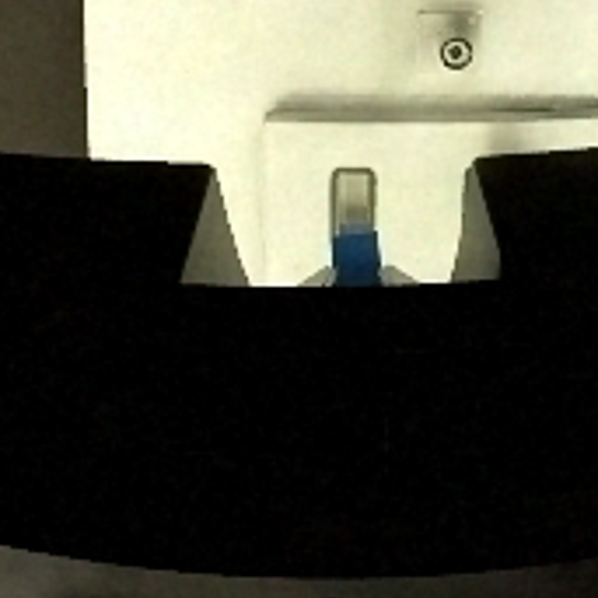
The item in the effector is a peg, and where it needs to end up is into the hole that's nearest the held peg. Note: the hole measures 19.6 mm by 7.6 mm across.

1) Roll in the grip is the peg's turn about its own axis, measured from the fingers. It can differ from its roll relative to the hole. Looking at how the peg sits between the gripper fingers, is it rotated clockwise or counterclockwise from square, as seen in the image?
Counterclockwise

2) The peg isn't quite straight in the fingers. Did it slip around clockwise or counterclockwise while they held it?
It slipped around counterclockwise, 6 degrees.

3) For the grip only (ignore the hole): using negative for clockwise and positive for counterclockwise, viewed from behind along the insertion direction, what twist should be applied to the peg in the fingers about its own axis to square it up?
-6°

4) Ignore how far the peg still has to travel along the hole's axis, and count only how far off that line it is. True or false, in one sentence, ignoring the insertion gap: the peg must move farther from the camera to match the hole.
True, it must move farther from the camera.

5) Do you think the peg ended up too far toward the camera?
Yes

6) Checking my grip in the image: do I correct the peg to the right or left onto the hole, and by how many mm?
Left, 1.4 mm

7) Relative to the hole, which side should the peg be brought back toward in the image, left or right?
Left

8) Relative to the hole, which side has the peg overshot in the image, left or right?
Right

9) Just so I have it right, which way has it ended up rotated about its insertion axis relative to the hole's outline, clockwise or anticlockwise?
Anticlockwise

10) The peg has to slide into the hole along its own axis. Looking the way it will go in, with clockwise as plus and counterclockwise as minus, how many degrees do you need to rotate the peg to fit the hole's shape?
+8°

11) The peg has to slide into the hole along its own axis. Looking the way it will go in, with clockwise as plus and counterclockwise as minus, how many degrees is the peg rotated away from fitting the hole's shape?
-8°
